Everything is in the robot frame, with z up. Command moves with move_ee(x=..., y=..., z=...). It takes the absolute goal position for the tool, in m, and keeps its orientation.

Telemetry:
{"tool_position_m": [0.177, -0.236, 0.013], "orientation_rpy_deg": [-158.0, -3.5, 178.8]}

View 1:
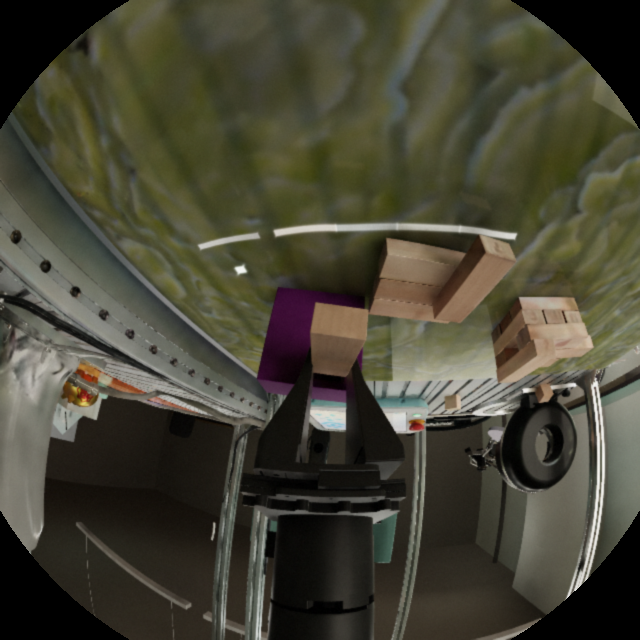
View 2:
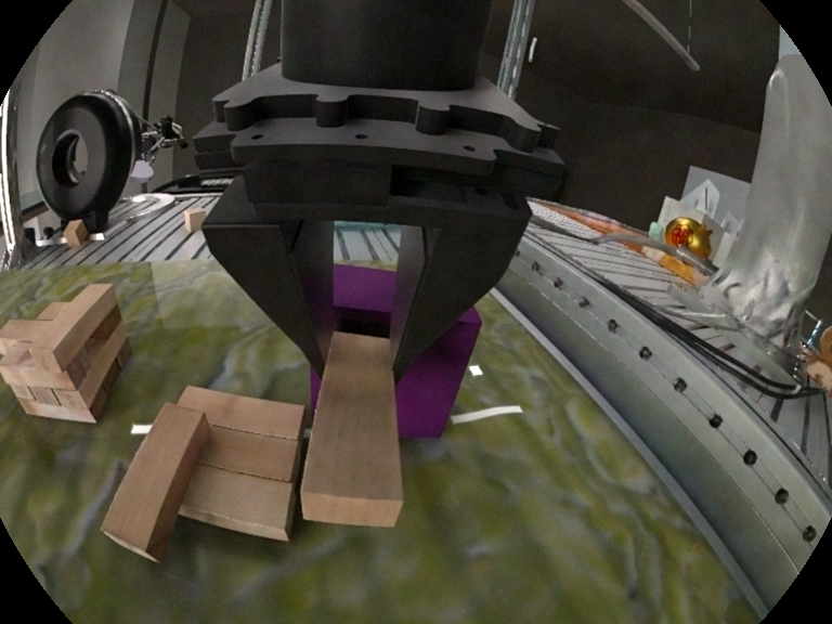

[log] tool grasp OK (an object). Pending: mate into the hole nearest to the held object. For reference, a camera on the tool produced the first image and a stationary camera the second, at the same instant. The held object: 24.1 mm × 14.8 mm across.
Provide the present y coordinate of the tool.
-0.236

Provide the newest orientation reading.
[-158.0, -3.5, 178.8]

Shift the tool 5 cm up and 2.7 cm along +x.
move_ee(x=0.204, y=-0.236, z=0.063)
